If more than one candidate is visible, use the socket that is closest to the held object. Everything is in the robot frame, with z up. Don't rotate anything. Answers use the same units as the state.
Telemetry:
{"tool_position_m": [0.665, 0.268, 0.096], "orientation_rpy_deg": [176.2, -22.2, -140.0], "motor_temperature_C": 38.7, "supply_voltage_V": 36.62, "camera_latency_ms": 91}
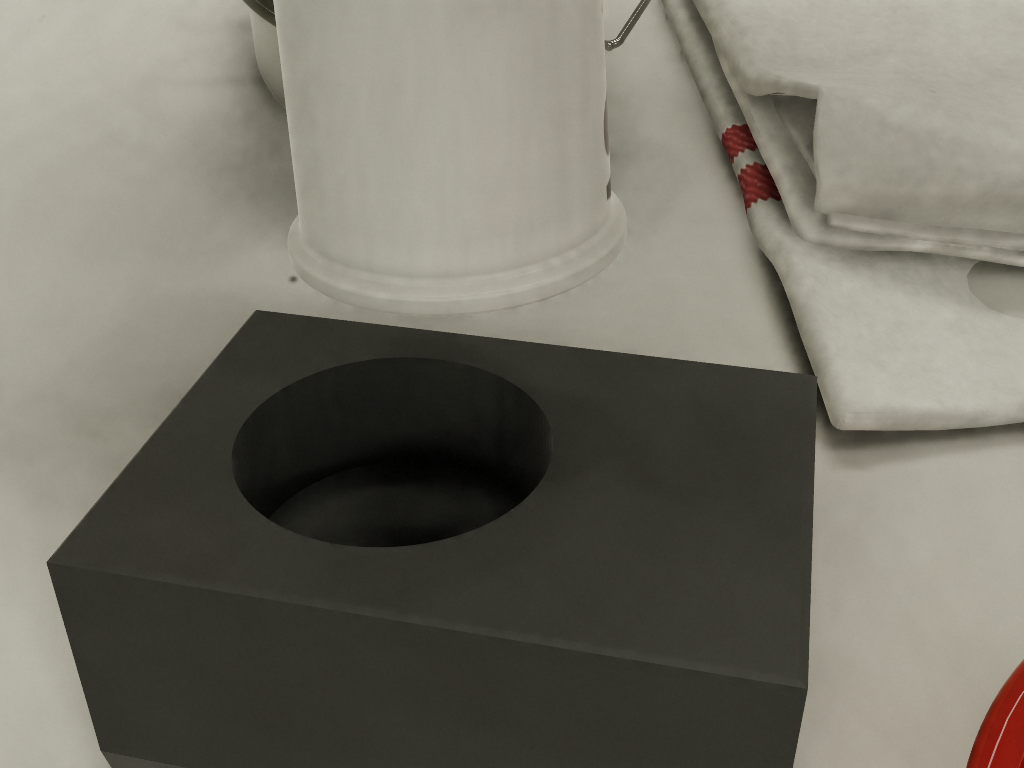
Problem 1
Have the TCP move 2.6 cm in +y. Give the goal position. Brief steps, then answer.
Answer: Now at [0.665, 0.268, 0.096]
Move by [0.000, 0.026, 0.000]
x: 0.665 + 0.000 = 0.665
y: 0.268 + 0.026 = 0.294
z: 0.096 + 0.000 = 0.096
So: [0.665, 0.294, 0.096]

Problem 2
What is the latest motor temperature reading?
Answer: 38.7 C
